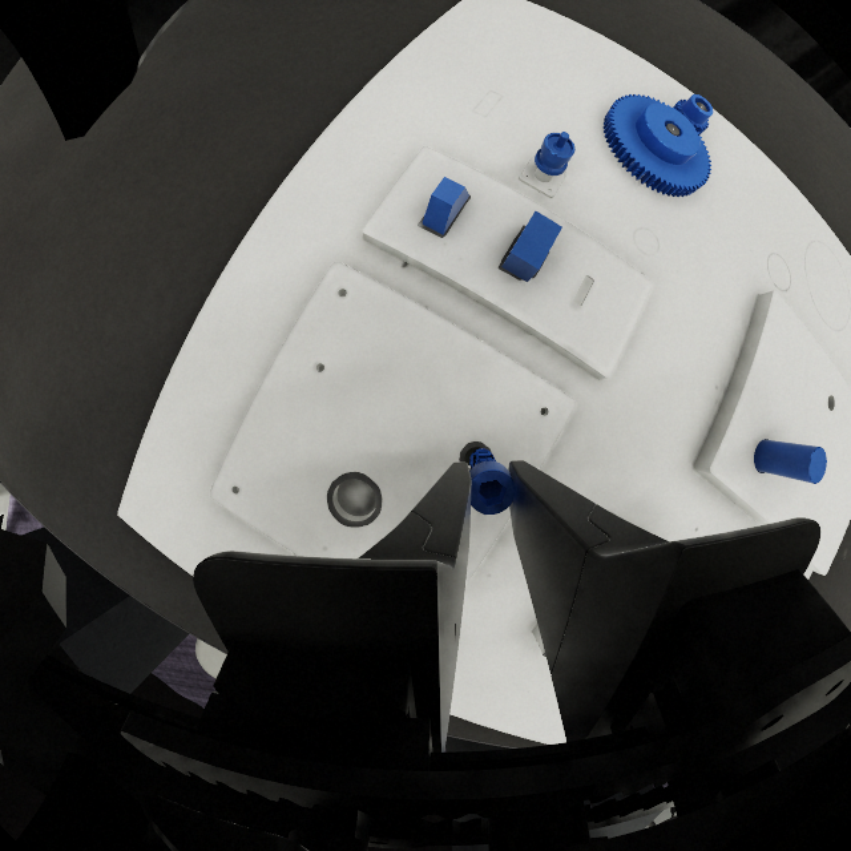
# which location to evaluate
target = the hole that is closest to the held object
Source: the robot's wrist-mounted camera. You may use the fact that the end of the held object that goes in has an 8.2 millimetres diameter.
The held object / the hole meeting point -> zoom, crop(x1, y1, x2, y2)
crop(410, 390, 550, 530)
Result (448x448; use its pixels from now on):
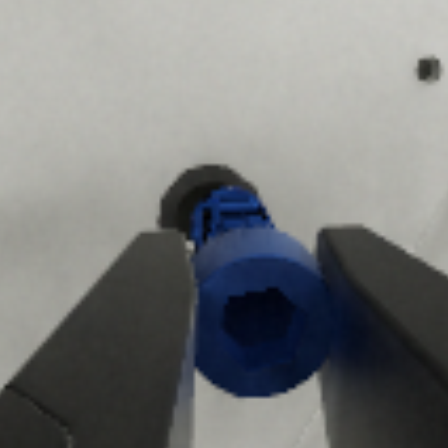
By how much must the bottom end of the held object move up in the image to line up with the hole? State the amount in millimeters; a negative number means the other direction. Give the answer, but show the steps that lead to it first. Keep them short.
Leading end at (229, 223), hole at (211, 219)
Gap along the axis ≈ 21.1 mm
Pushed straight in, it lands at (203, 199)
Its miss has a component of 19.5 px up in the image
Scale that way ≈ 8.35 px/mm
Offset = 19.5 / 8.35 = 2.3 mm
=> -2.3
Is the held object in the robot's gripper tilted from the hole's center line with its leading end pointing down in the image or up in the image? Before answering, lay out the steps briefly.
Leading end at (229, 223)
20 mm back along its center line: (249, 292)
If it were straight, that would be at (262, 254)
The difference has a component of 37.6 px down in the image
At about 11.28 px/mm, that's 37.6 / 11.28 = 3.3 mm
Its back end leans asin(3.3 / 20) = 9° that way, so its leading end points up in the image
=> up
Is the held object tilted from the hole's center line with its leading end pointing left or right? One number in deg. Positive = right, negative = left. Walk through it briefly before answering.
Leading end at (229, 223)
20 mm back along its center line: (249, 292)
If it were straight, that would be at (262, 254)
The difference has a component of 10.9 px left
At about 11.27 px/mm, that's 10.9 / 11.27 = 1.0 mm
Its back end leans asin(1.0 / 20) = 3° that way, so its leading end points right
=> 3
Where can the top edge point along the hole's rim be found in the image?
(212, 182)
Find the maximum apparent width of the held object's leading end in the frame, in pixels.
79
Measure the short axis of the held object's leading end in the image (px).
75
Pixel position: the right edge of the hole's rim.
(248, 218)
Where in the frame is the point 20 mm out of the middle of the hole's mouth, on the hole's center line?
(236, 244)
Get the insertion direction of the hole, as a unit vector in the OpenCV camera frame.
[-0.01, -0.05, 1.00]
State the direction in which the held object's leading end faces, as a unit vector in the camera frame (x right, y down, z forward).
[0.04, -0.22, 0.98]
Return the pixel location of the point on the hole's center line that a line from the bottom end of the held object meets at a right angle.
(238, 246)
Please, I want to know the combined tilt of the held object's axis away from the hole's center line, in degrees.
10
